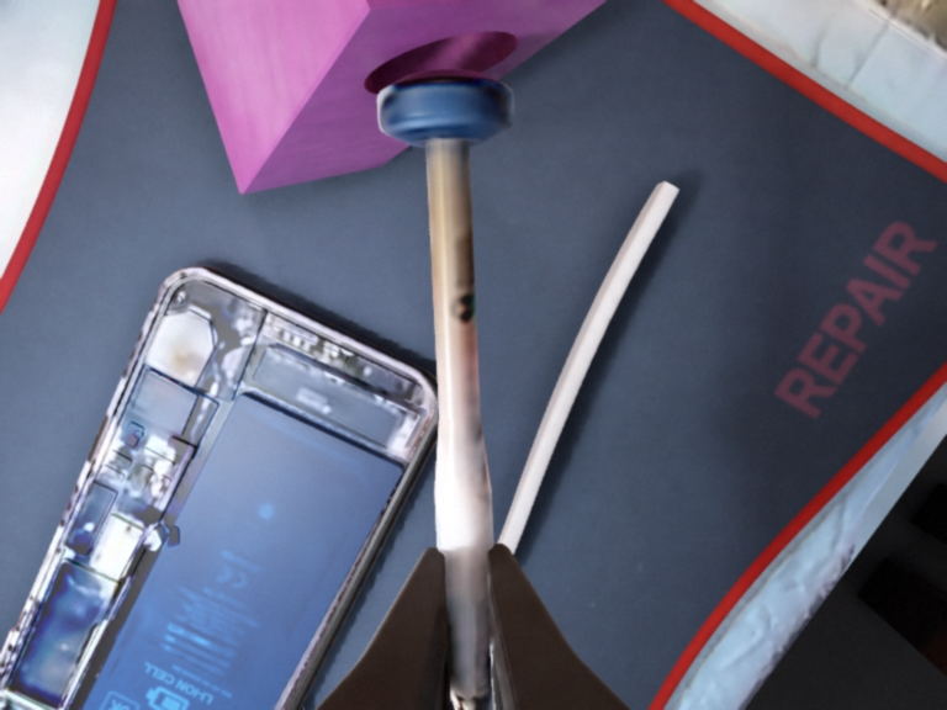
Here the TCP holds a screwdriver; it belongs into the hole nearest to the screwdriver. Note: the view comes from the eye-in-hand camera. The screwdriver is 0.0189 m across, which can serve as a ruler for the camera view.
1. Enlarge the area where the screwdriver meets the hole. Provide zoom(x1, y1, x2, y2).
zoom(200, 0, 770, 570)
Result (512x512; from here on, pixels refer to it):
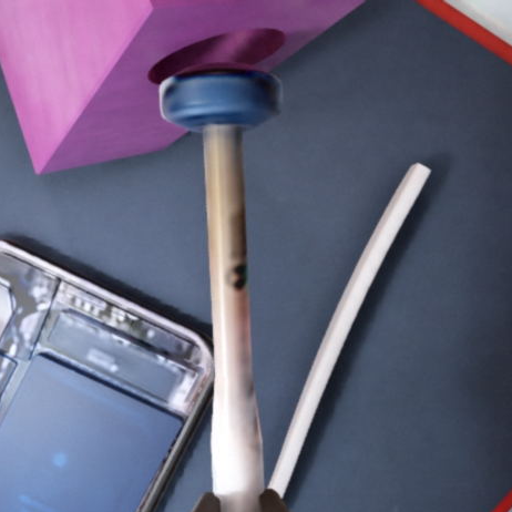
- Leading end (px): (220, 71)
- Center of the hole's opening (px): (217, 59)
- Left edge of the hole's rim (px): (148, 80)
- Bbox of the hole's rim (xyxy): [147, 28, 286, 85]
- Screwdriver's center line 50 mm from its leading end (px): (232, 385)
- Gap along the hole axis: 2.3 mm
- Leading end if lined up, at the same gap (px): (221, 74)
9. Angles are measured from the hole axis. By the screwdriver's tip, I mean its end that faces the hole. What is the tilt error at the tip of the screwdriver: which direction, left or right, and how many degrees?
Right, 14°
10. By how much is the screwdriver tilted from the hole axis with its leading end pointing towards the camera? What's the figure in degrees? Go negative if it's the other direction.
0
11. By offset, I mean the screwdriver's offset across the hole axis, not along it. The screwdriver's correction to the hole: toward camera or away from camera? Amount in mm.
Away from camera, 1.6 mm.
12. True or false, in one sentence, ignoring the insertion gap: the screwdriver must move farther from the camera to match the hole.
True, it must move farther from the camera.
